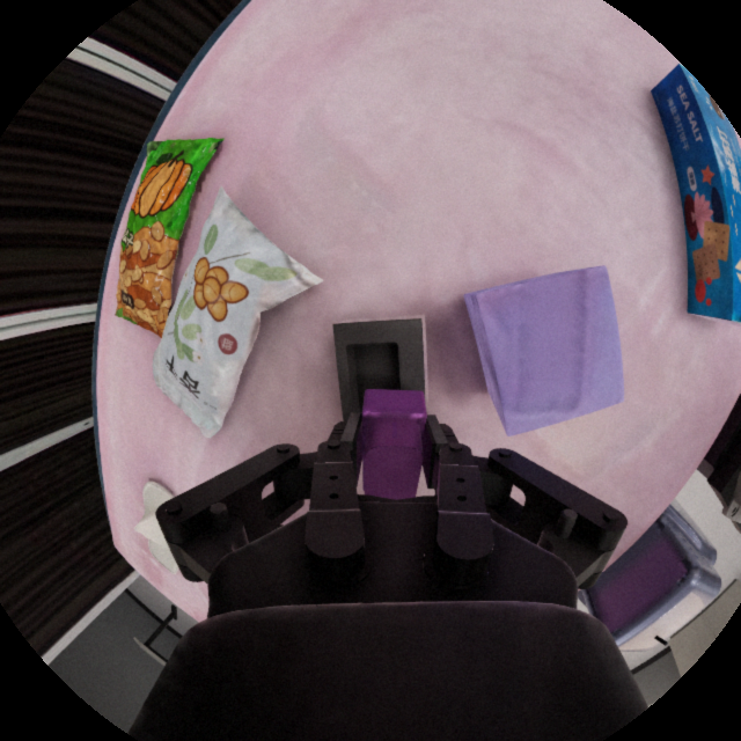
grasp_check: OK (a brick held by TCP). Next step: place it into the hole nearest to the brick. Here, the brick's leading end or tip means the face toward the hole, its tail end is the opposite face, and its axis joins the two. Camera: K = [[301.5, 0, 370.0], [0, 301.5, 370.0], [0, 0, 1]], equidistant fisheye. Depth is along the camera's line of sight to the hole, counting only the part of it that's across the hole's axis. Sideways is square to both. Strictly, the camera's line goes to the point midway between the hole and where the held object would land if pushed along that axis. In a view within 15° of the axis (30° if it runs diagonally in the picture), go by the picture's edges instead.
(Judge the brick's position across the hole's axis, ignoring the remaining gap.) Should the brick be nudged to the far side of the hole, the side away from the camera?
No
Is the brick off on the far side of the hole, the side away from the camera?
Yes
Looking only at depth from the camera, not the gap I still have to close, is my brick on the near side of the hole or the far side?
It's on the far side.
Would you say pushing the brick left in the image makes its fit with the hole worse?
No
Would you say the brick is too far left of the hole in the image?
No
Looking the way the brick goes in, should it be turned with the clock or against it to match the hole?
Against it
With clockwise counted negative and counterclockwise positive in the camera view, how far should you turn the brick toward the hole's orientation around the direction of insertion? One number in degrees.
+8°
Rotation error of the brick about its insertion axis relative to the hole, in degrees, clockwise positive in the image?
+8
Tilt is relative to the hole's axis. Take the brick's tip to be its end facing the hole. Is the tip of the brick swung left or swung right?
It's swung left.
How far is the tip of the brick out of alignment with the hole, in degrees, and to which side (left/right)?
15 degrees, left
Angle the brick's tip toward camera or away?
away
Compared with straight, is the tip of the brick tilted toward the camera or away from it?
The tip is tilted 12° toward the camera.
